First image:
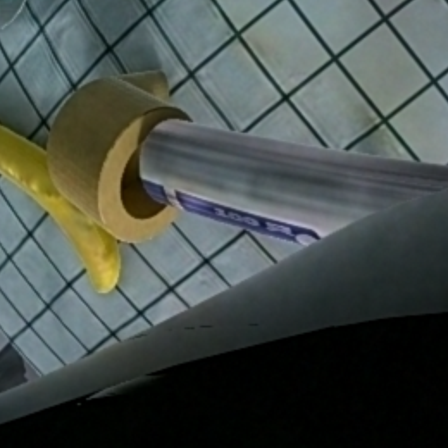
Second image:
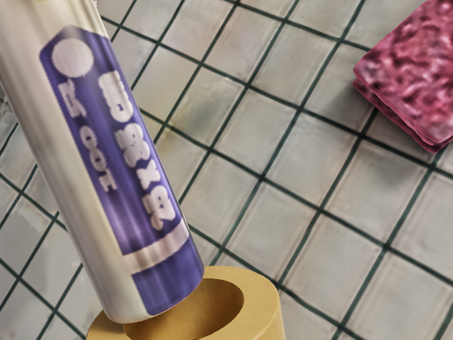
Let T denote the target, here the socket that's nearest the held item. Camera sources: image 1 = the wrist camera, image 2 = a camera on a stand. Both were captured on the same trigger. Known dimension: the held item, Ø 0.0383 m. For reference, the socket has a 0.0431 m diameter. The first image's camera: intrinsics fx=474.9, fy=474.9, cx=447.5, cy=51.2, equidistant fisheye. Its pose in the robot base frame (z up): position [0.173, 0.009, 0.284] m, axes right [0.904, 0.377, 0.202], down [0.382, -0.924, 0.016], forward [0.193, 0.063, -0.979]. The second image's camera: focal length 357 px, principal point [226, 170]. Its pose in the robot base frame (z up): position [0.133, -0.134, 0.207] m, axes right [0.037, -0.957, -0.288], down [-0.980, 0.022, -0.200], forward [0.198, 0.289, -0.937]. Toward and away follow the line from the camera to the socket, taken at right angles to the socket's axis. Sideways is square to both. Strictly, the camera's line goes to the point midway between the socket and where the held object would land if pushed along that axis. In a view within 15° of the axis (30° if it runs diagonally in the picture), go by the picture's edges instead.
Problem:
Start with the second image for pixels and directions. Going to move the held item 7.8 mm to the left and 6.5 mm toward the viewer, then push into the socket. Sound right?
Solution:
No. That move goes the wrong way. Tilt the held item's back end 11 degrees to the right and 4 degrees toward the viewer, pivoting on its leading end. Shift the held item 7.8 mm to the right and 6.5 mm toward the viewer. Then guide it straight in.
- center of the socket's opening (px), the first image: [154, 177]
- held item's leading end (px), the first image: [166, 160]
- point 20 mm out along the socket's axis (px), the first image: [184, 195]
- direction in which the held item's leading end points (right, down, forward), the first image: [-0.98, -0.07, 0.21]
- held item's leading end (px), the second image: [159, 294]
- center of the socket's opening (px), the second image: [184, 306]
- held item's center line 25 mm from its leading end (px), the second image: [133, 233]
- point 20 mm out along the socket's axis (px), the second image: [174, 254]
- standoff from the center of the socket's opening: 3.9 mm
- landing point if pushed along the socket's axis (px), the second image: [161, 304]
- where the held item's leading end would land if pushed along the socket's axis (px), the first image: [160, 156]
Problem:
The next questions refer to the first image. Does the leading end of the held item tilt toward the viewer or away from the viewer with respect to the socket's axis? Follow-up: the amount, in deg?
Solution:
7 degrees away
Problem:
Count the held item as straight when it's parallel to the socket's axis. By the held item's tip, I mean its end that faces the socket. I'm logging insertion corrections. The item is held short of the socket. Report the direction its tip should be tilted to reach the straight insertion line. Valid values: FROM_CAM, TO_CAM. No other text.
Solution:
TO_CAM
